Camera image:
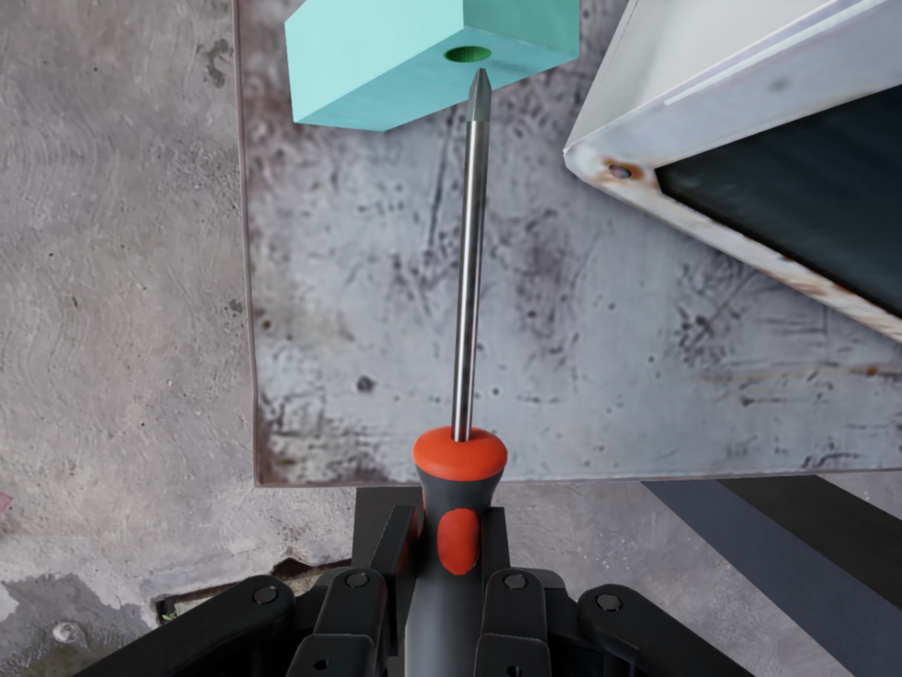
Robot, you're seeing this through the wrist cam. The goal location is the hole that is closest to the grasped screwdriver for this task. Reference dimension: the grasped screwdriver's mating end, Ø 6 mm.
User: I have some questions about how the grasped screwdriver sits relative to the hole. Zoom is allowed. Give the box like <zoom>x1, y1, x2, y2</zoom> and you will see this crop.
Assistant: <zoom>430, 0, 590, 160</zoom>
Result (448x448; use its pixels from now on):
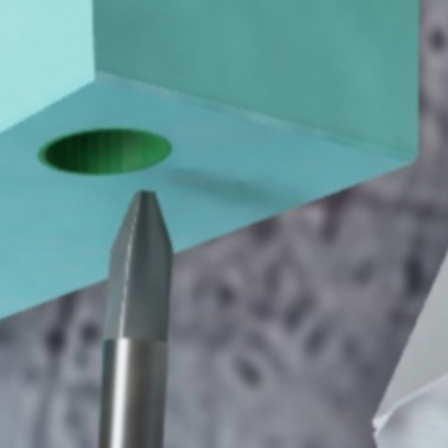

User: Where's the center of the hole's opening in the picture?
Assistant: (104, 152)

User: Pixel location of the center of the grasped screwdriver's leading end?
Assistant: (144, 192)

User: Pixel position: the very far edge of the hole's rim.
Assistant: (106, 173)

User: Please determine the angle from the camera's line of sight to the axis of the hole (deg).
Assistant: 72.2°

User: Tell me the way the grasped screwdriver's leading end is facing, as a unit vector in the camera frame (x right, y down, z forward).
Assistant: [0.05, -0.96, -0.27]

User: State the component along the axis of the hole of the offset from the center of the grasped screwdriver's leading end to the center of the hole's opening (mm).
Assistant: 2.3 mm

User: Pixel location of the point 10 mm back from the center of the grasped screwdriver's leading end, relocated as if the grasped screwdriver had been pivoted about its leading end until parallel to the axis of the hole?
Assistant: (148, 317)

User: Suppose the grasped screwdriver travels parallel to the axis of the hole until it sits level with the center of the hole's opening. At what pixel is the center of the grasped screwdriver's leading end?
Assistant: (144, 163)

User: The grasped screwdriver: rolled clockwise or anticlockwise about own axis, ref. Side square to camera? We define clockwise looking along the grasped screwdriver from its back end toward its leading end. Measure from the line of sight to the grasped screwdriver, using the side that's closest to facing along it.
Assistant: clockwise

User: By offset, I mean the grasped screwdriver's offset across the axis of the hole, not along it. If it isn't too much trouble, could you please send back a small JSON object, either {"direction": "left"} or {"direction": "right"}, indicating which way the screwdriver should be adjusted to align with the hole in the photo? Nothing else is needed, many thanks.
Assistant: {"direction": "left"}

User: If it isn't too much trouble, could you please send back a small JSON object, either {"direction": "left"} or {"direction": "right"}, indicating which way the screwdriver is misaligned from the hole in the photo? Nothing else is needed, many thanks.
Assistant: {"direction": "right"}

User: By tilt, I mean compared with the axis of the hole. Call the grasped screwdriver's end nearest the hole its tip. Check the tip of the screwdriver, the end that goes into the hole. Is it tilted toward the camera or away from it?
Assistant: Toward the camera

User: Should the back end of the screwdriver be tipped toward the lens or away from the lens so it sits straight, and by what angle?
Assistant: Toward the lens, 4.5°

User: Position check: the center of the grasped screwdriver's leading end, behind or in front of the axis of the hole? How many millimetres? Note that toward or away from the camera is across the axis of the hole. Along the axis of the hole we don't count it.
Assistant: behind, 3.1 mm

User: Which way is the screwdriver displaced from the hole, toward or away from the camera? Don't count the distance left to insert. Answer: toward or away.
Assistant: away

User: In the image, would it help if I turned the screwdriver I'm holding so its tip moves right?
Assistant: No

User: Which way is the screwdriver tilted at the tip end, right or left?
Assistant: Right
